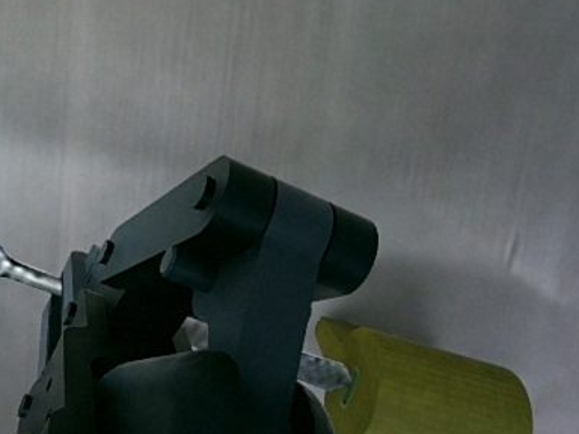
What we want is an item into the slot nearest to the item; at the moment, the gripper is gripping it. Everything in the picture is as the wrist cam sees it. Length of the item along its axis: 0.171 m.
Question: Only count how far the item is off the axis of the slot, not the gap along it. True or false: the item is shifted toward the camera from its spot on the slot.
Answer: True
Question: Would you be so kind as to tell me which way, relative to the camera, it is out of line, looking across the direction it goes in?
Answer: Toward the camera
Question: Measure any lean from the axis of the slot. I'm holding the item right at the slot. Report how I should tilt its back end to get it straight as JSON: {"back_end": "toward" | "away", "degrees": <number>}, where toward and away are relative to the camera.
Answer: {"back_end": "away", "degrees": 13}
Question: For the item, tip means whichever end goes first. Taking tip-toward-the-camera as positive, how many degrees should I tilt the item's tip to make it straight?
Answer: 13 degrees
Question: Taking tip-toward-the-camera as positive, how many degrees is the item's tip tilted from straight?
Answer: -13 degrees
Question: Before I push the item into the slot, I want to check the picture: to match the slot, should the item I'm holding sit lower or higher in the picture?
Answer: lower
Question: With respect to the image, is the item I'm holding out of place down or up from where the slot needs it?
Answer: up
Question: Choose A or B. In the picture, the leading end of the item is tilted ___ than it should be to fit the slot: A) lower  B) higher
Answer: A
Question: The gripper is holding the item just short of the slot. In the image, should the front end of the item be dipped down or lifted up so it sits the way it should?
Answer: up
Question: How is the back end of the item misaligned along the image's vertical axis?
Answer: Tilted up
